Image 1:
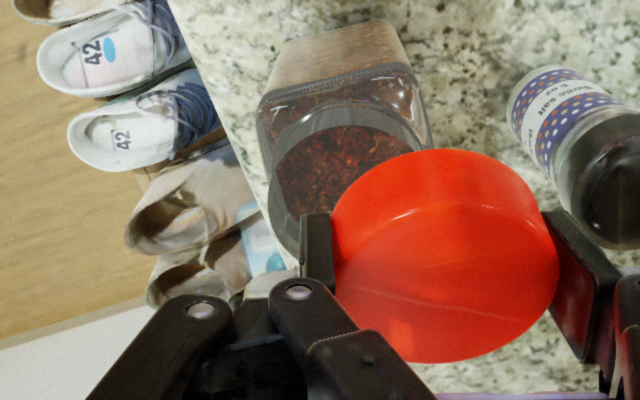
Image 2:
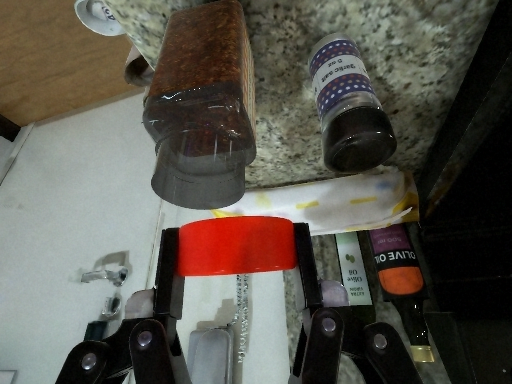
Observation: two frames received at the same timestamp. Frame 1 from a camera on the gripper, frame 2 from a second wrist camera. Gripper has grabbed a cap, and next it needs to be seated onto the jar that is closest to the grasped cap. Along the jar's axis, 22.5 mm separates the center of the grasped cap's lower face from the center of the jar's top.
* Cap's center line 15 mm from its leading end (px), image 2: [238, 257]
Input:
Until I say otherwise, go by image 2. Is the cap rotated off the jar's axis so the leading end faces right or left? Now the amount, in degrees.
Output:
4 degrees left
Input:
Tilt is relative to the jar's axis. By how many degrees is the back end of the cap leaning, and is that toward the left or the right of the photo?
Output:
4°, toward the right.
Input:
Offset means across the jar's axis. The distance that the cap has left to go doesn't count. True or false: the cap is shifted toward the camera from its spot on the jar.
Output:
True
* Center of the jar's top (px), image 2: [199, 190]
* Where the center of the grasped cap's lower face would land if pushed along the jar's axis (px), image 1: [420, 199]
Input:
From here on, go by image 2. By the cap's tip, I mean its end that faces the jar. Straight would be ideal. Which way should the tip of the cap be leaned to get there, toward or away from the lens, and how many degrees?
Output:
Away from the lens, 13°
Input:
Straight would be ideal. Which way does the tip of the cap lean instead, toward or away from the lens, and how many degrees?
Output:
Toward the lens, 13°
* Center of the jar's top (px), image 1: [350, 205]
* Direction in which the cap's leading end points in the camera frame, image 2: [-0.05, -0.96, 0.28]
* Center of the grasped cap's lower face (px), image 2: [237, 226]
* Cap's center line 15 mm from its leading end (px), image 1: [439, 274]
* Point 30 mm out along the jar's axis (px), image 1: [352, 254]
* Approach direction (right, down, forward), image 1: [0.03, -0.42, 0.91]
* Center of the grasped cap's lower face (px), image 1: [430, 234]
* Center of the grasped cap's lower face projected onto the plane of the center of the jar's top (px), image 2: [237, 188]
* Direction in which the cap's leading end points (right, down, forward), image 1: [-0.01, -0.62, 0.79]
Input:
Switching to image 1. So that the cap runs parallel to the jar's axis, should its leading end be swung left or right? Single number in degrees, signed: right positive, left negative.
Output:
0
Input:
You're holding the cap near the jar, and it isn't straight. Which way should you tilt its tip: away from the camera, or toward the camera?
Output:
away
